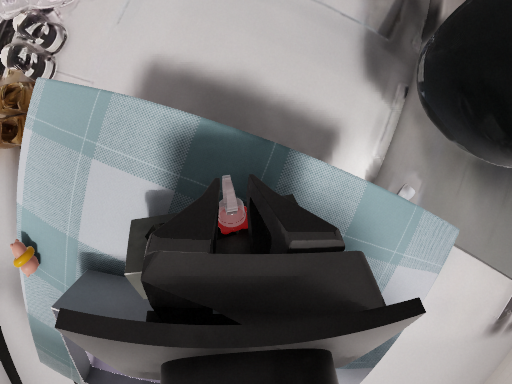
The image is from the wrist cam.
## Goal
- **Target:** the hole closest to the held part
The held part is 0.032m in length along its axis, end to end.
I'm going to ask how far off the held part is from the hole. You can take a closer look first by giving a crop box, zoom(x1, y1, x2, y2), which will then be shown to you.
zoom(170, 140, 290, 260)
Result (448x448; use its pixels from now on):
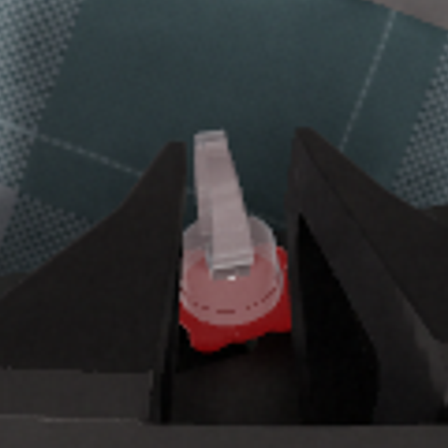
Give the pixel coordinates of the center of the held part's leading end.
(233, 300)
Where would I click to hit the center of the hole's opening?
(187, 317)
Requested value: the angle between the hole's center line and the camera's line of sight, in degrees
42°
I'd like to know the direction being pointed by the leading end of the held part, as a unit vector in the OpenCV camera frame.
[0.01, 0.75, 0.66]
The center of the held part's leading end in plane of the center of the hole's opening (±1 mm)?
Yes
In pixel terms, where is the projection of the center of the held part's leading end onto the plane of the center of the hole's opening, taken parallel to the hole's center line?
(233, 303)
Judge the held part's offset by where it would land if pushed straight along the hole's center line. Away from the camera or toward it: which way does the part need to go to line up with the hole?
toward
